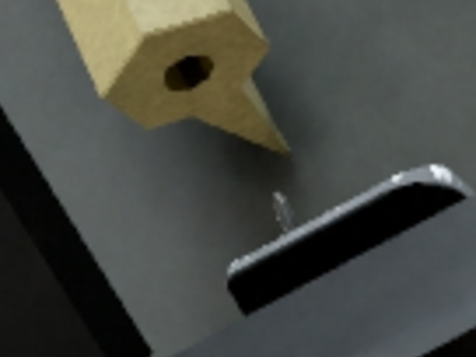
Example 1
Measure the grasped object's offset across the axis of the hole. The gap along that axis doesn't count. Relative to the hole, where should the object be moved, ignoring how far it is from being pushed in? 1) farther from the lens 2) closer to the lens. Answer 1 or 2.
2
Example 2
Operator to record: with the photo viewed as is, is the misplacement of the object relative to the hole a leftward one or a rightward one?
Rightward
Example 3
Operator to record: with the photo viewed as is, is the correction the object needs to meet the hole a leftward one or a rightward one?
Leftward
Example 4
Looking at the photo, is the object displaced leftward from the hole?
No
